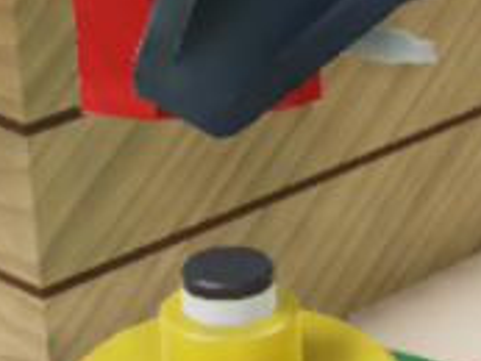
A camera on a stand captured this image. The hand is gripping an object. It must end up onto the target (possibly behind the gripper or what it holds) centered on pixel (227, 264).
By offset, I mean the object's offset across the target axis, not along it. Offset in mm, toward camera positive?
-6.4 mm
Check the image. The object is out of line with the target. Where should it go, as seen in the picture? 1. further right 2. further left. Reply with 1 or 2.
1
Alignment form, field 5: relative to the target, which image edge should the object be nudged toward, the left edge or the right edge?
Right edge
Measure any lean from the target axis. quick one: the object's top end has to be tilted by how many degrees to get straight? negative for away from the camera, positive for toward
+14°
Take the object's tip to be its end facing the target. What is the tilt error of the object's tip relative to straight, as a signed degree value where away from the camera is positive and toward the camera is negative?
-14°
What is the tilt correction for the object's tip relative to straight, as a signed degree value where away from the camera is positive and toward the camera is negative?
+14°
